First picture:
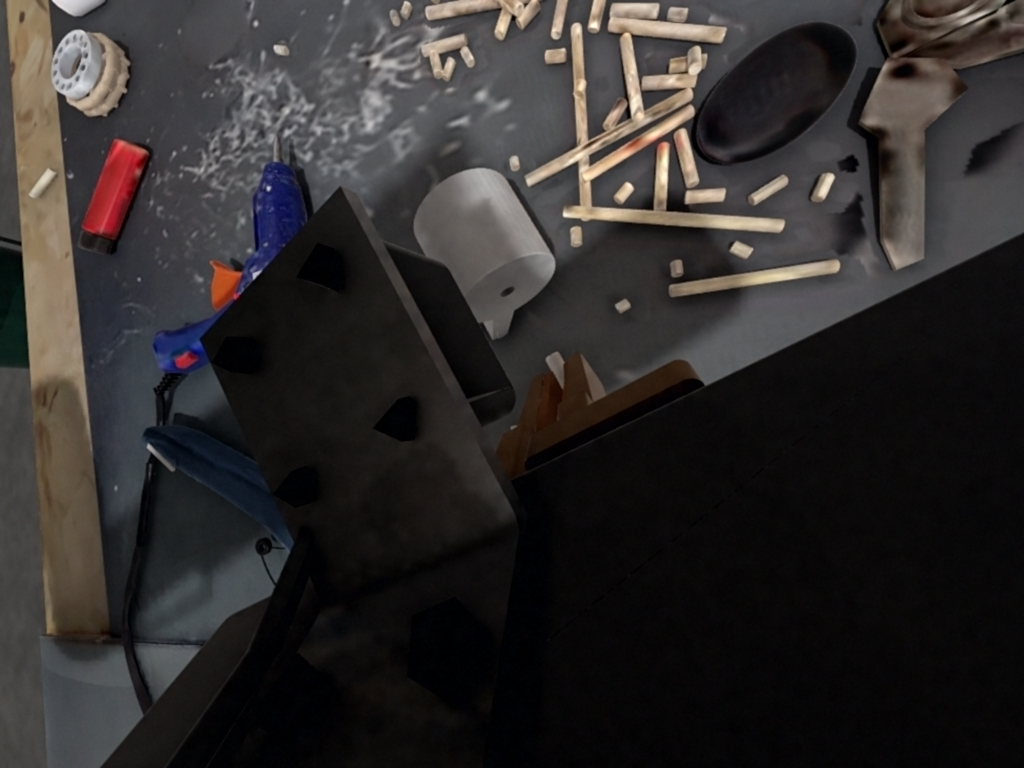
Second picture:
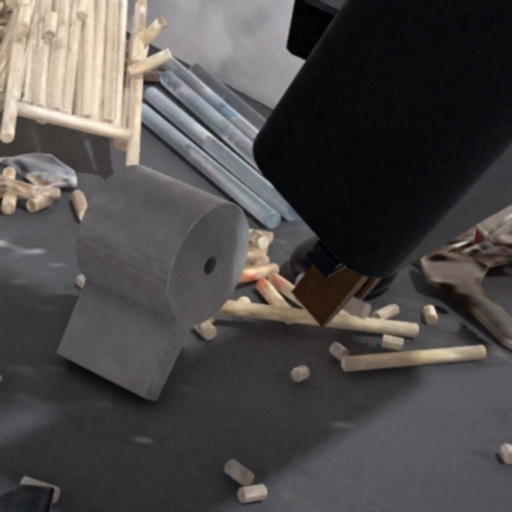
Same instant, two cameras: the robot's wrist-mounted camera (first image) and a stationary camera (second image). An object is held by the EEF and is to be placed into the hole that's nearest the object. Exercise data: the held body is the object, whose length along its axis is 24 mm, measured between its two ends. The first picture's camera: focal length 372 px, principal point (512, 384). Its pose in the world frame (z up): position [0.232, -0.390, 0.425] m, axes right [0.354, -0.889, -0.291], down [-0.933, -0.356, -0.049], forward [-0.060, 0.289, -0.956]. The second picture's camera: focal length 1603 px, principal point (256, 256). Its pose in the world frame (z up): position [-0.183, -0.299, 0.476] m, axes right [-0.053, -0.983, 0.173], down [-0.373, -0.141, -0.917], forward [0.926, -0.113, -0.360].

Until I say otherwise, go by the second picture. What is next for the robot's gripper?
Move the object 6.5 mm down in the image. Then slide it straight in.
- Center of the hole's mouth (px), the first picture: (507, 291)
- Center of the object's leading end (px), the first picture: (551, 355)
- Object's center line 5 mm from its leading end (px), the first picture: (559, 369)
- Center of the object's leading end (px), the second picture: (299, 280)
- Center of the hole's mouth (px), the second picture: (210, 265)
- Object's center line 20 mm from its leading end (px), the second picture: (356, 307)
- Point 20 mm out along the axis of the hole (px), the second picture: (264, 289)
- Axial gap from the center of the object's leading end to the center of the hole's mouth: 29.1 mm
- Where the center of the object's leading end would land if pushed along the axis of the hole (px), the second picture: (219, 245)
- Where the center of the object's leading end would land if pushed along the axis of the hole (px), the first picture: (509, 282)
